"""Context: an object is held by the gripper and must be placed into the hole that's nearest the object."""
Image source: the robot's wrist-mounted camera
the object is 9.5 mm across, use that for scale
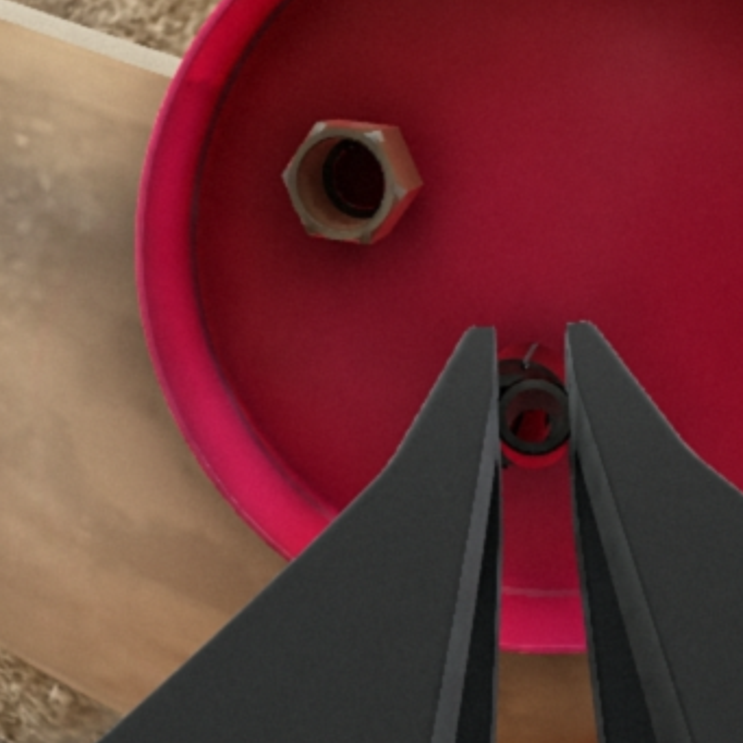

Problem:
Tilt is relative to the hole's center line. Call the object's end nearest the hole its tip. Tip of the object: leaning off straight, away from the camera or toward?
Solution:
Away
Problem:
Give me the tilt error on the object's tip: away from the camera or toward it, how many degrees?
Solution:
Away from the camera, 30°
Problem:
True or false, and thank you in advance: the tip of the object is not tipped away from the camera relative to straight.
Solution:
False
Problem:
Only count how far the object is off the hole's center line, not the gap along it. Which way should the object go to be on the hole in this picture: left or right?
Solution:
left
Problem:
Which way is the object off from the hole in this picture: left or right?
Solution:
right
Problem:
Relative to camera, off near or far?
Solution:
Near
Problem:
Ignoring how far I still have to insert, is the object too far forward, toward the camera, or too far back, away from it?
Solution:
It's too far forward.
